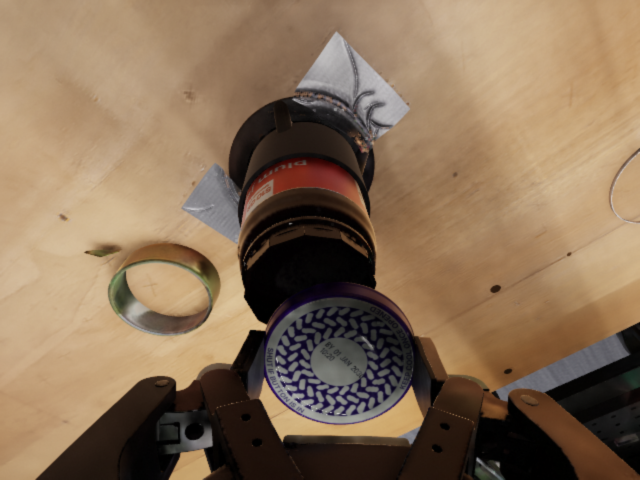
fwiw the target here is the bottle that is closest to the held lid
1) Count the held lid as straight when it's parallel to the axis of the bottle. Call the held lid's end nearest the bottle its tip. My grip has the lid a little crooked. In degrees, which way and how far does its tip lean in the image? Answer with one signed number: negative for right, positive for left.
-5°
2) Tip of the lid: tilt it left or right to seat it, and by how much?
Left by 5°
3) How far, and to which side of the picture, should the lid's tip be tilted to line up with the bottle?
5° to the left
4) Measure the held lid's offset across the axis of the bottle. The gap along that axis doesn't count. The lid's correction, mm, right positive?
-9.3 mm
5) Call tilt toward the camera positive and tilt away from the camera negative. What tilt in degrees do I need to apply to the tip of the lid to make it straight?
+15°
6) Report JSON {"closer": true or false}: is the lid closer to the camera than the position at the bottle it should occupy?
{"closer": false}
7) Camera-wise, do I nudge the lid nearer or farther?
nearer
